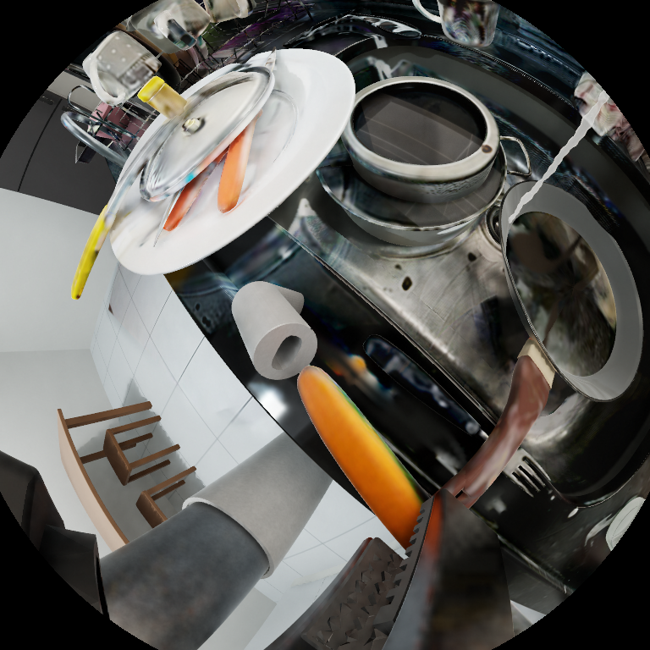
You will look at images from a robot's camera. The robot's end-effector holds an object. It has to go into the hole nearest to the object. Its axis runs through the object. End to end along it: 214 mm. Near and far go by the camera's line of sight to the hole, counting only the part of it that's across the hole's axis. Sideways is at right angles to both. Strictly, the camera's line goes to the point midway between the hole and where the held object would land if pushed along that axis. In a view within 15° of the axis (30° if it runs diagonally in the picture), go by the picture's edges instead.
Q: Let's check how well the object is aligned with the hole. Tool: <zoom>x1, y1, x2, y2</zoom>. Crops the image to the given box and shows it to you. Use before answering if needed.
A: <zoom>220, 290, 430, 500</zoom>
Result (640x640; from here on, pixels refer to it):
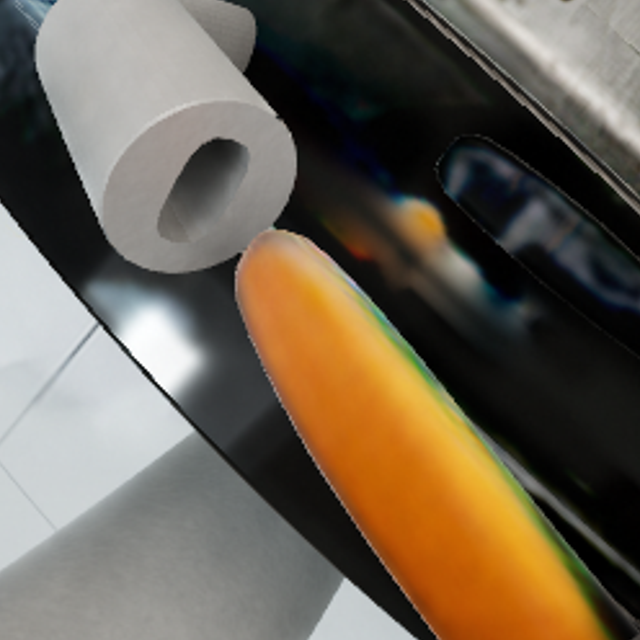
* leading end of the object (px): [259, 253]
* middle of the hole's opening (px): [203, 192]
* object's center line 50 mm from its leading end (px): [476, 556]
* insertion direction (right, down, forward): [-0.48, -0.49, 0.73]
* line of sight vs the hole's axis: 43°
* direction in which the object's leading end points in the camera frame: [-0.47, -0.49, 0.74]
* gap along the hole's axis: 10 mm
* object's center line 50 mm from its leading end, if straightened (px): [479, 556]
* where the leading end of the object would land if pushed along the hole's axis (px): [229, 209]

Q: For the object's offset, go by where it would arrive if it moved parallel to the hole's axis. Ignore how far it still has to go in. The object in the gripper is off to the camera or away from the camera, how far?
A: Away from the camera, 6 mm.

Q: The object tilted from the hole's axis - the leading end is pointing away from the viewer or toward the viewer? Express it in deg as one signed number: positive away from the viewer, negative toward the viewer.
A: 1
